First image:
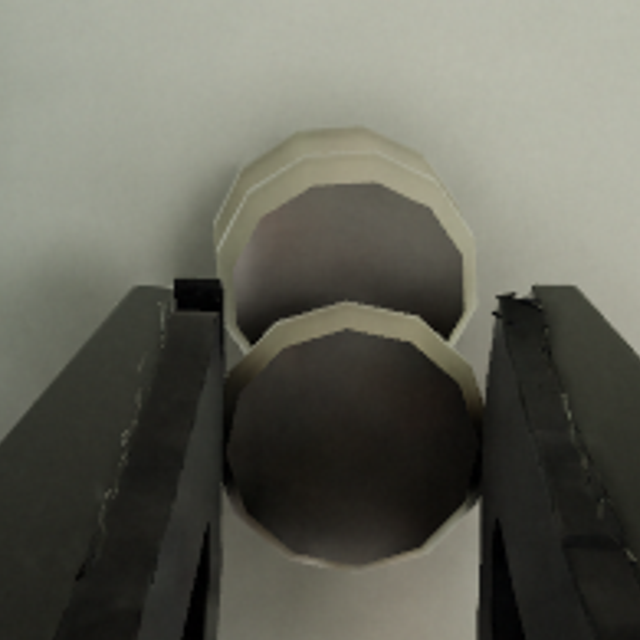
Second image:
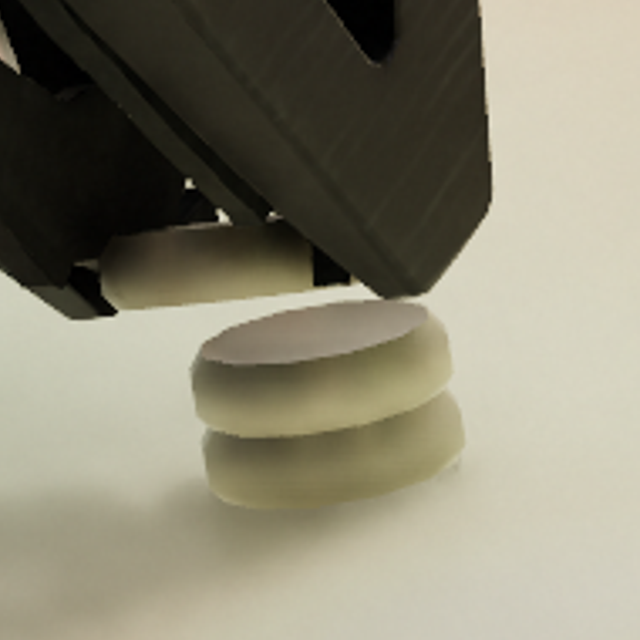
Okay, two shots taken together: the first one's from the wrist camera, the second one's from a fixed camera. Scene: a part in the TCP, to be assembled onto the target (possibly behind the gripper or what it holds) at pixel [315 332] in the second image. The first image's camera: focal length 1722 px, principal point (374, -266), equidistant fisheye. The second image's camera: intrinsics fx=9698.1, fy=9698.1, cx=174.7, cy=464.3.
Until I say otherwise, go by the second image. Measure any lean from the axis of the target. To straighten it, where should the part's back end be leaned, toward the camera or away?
It should be leaned toward the camera.
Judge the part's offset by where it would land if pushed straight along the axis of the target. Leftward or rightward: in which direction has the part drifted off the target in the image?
Leftward
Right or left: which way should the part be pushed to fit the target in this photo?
It should be pushed to the right.
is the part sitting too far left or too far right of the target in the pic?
too far left
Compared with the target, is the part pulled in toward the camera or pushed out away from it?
Pulled in
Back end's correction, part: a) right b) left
b
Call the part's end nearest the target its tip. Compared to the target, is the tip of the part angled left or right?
Left.
